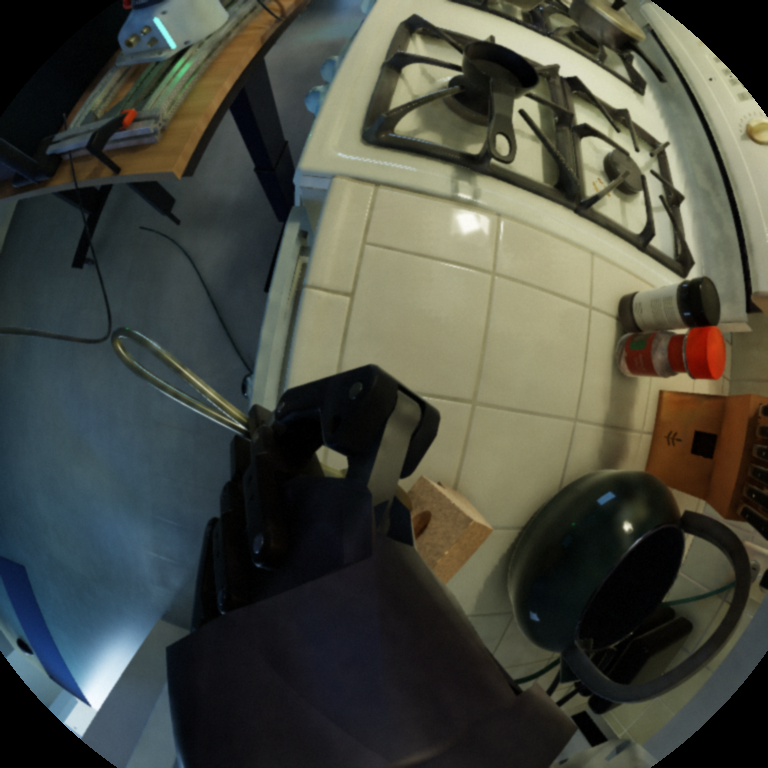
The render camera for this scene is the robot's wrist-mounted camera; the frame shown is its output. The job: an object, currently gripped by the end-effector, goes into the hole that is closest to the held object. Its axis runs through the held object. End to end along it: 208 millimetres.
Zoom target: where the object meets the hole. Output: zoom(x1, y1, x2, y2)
zoom(320, 440, 470, 590)
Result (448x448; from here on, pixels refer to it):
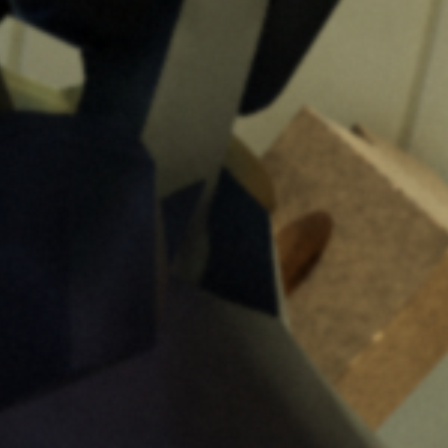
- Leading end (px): [267, 226]
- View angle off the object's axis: 55°
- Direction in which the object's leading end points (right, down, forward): [0.78, 0.54, 0.32]
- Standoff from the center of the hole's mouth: 5.5 mm
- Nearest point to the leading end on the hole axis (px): [263, 264]
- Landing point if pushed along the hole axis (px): [281, 231]
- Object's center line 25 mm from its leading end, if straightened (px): [200, 199]
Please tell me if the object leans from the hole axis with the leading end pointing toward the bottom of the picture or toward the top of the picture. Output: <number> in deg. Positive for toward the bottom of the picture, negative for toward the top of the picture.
+3
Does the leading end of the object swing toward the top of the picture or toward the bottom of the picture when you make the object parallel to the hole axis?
Up
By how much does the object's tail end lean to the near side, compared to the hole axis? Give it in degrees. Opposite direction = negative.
-20
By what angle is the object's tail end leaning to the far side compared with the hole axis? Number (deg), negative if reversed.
+20
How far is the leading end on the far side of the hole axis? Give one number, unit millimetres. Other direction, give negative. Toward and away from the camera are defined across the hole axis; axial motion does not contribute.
+2.6
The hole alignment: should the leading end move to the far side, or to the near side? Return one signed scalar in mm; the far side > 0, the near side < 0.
-2.6
